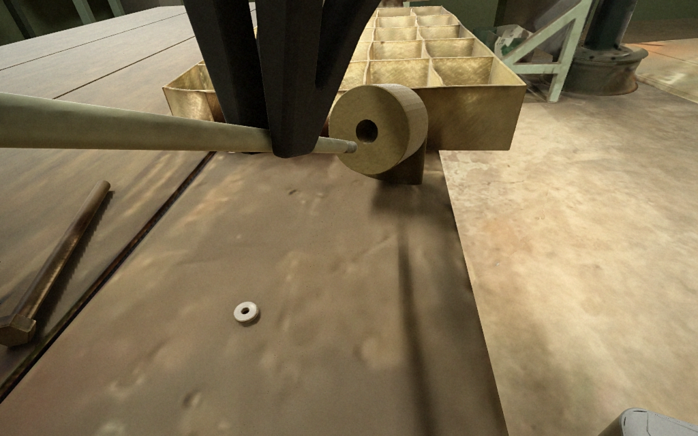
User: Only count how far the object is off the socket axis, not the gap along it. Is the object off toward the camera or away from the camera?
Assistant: away from the camera

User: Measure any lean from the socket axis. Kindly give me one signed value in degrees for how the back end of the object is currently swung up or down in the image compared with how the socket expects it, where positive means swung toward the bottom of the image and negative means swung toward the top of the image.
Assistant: -7°

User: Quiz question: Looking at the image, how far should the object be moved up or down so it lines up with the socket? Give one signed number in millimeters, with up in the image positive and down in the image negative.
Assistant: +4 mm

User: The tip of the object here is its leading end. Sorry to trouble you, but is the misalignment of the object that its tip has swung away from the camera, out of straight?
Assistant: Yes

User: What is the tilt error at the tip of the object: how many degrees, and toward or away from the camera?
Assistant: 12° away from the camera

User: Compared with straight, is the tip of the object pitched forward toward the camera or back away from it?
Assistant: The tip is pitched back away from the camera.
